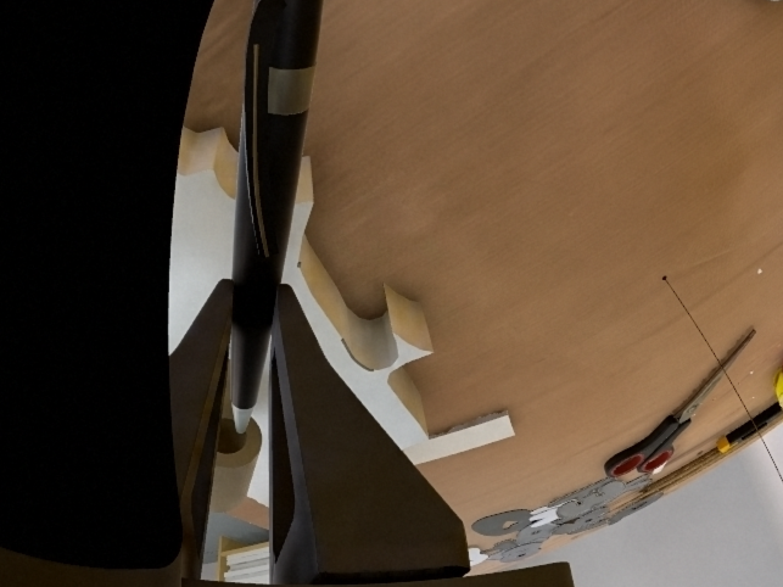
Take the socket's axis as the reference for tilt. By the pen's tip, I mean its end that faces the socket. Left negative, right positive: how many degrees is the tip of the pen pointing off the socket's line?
3.4°
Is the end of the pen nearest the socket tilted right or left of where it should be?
right
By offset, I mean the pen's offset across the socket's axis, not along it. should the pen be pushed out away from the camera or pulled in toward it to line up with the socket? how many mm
pulled in toward the camera, 3 mm
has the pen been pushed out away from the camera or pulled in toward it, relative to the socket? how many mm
pushed out away from the camera, 3 mm
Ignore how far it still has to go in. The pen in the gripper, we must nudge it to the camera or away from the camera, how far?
To the camera, 3 mm.
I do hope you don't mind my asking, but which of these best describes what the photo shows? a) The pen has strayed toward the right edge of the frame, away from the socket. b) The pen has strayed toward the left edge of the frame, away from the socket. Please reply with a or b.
a
